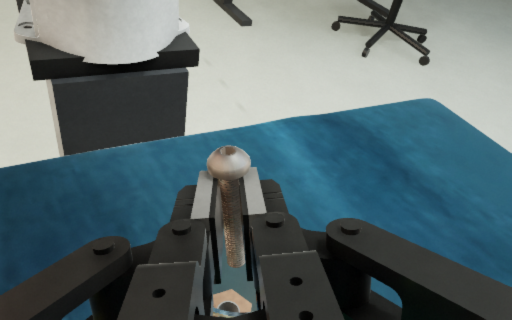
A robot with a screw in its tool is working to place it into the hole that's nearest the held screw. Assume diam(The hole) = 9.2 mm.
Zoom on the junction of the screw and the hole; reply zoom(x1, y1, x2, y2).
zoom(160, 160, 320, 320)
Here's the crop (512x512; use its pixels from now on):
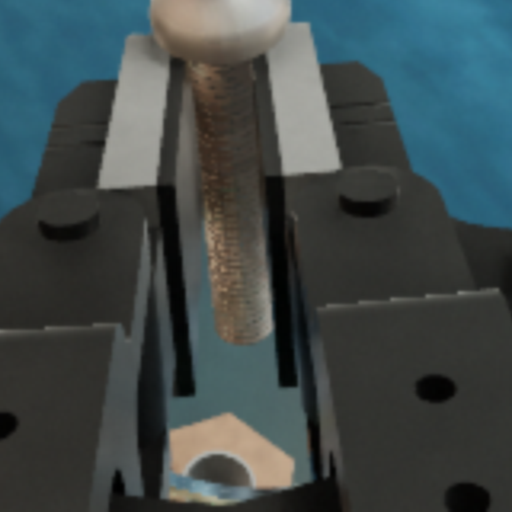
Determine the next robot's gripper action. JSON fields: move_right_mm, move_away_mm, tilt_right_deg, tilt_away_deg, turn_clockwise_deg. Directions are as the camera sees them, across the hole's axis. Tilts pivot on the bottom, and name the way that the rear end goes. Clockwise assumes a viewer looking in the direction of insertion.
{"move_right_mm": 1.1, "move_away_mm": -4.6, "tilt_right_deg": 11, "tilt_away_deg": -3, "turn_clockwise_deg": 0}
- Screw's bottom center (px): (245, 326)
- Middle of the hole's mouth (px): (218, 484)
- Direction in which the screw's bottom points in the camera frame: [0.03, 0.82, 0.58]
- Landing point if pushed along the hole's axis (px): (217, 453)
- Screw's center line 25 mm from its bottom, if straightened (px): (274, 196)
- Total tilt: 12 deg
